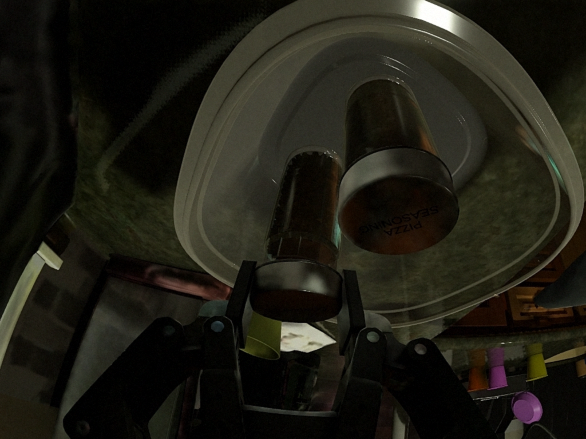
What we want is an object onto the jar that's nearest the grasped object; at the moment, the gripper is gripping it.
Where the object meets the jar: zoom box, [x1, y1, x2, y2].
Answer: [210, 210, 360, 360]
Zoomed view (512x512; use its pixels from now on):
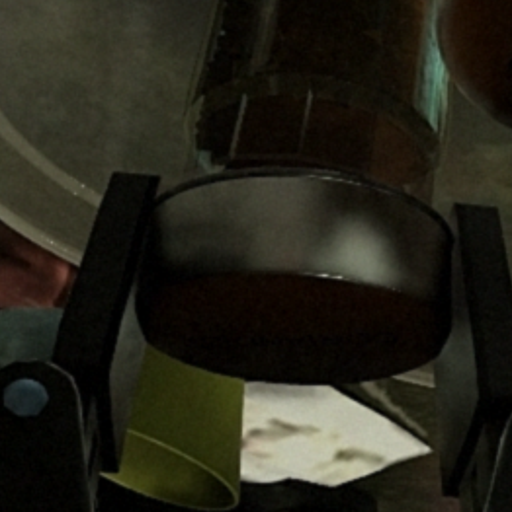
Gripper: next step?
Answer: Swing the object's rear end 5 deg left, pivoting on its leading end. Shift the object 3.3 mm to the far side. Then guide it straight on.
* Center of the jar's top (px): (300, 222)
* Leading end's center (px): (296, 244)
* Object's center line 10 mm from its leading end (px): (291, 309)
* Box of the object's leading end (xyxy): [139, 162, 455, 305]
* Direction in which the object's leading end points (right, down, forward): [0.08, -0.77, 0.63]
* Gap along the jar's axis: 5.4 mm
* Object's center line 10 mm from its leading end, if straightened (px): (285, 308)
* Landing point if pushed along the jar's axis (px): (301, 211)
